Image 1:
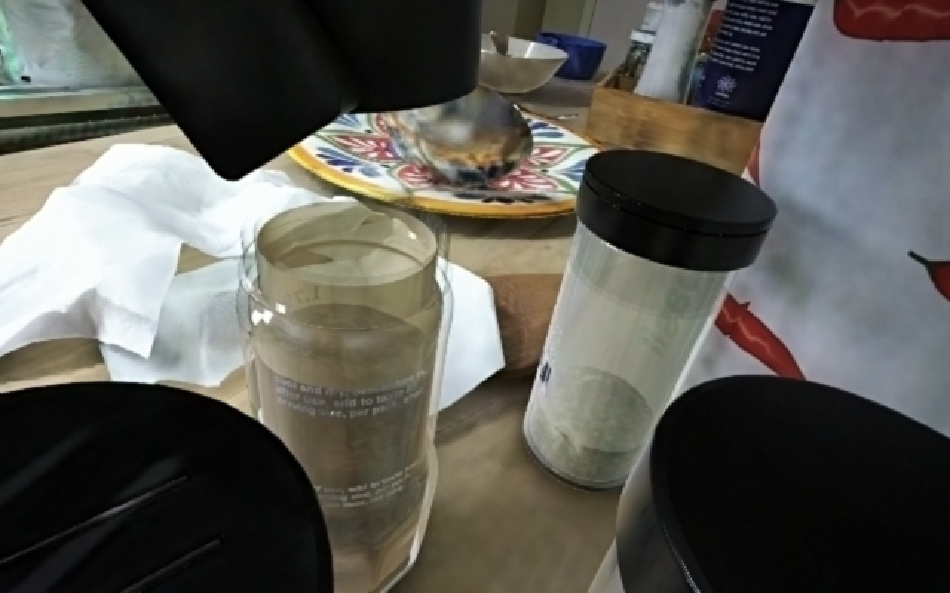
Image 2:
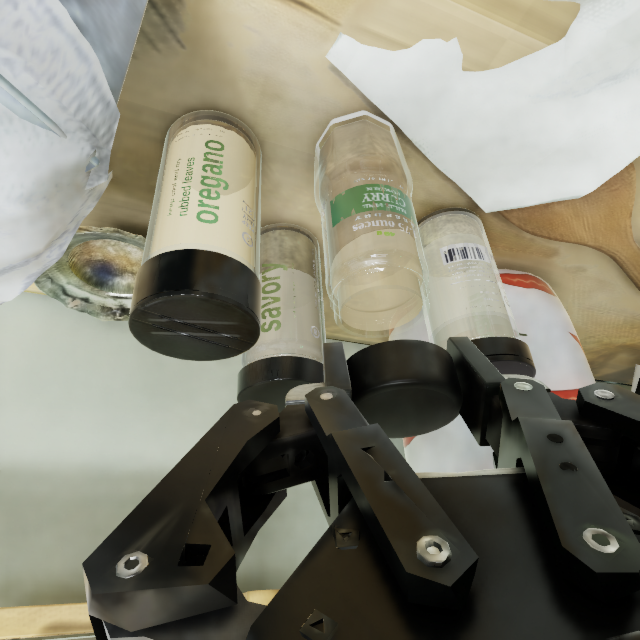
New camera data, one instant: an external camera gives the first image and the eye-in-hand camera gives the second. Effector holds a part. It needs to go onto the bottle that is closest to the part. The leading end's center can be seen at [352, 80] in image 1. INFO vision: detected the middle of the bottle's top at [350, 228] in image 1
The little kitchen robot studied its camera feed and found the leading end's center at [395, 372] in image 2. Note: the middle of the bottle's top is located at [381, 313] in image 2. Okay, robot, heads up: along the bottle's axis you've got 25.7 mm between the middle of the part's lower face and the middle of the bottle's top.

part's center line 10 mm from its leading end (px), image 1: [345, 9]
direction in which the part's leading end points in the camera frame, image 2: [-0.03, -0.78, 0.62]
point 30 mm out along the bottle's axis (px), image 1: [352, 53]
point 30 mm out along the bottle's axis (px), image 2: [392, 384]
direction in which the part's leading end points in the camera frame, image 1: [-0.03, 0.83, 0.56]
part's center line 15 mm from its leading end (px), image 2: [401, 409]
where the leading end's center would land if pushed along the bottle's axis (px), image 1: [350, 223]
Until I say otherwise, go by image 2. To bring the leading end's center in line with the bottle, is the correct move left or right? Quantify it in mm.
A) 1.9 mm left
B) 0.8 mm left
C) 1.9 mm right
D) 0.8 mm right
A
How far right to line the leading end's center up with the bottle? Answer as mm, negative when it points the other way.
-1.9
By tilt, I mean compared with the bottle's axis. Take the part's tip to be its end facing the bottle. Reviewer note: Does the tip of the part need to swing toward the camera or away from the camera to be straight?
The tip needs to swing 6° toward the camera.
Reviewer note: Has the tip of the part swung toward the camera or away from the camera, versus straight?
The tip has swung 6° away from the camera.
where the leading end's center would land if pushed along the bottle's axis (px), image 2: [386, 312]
